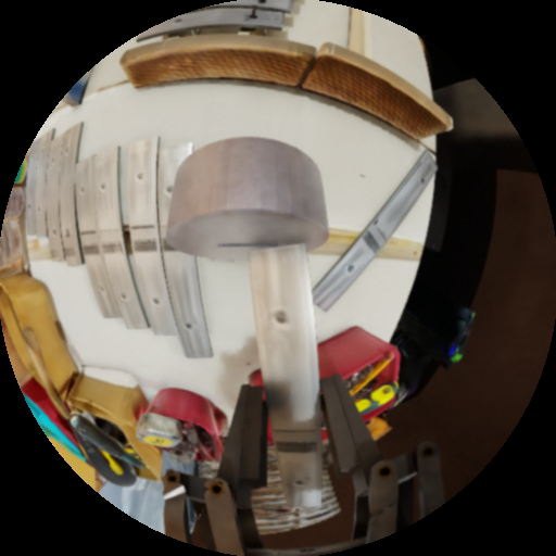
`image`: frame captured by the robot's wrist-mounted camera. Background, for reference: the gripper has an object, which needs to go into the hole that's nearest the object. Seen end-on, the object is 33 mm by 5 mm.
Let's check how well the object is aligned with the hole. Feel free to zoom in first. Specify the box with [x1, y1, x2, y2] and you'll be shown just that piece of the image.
[160, 140, 470, 450]
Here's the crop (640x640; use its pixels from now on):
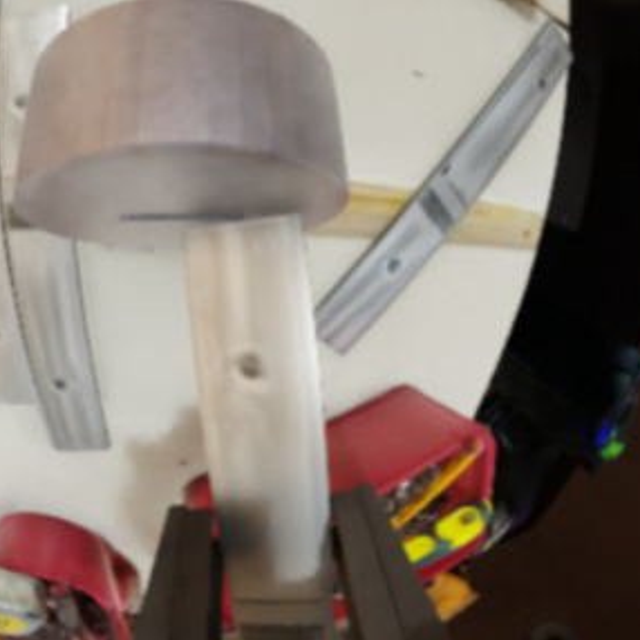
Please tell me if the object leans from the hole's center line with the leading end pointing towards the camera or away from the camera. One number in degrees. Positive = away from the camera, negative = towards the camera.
-1
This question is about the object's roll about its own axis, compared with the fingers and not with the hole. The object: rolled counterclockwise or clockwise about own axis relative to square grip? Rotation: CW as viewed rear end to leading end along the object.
counterclockwise
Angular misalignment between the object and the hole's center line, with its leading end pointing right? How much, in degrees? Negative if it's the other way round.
-4
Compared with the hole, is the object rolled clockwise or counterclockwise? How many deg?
counterclockwise, 22°
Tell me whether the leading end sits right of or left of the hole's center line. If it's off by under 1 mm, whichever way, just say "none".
right
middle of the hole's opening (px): (181, 216)
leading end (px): (240, 223)
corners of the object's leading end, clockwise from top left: (179, 231), (301, 212), (302, 217), (185, 234)
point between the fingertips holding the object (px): (273, 525)
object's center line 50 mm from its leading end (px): (261, 409)
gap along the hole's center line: 2.9 mm
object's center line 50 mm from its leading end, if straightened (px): (248, 411)
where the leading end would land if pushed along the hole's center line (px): (240, 213)
